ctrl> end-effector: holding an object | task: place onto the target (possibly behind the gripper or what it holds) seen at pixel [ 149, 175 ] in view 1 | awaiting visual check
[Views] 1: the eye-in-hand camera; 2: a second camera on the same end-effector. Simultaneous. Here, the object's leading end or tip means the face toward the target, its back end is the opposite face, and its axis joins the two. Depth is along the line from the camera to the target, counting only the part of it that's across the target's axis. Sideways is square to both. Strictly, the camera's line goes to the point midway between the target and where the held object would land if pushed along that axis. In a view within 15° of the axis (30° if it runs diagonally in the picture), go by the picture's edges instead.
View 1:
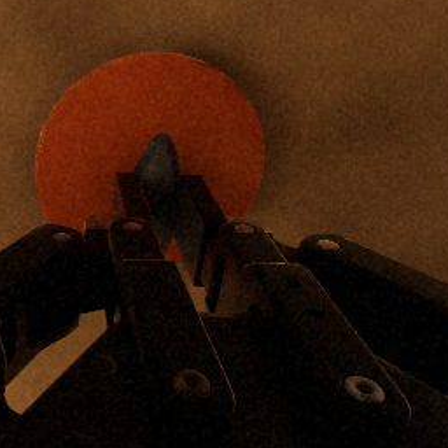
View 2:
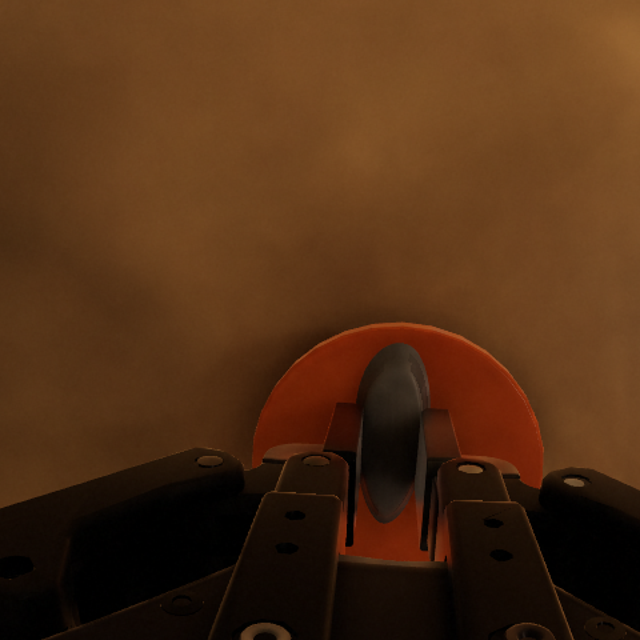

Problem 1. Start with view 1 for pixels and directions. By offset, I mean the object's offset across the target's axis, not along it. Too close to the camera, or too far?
Too far.
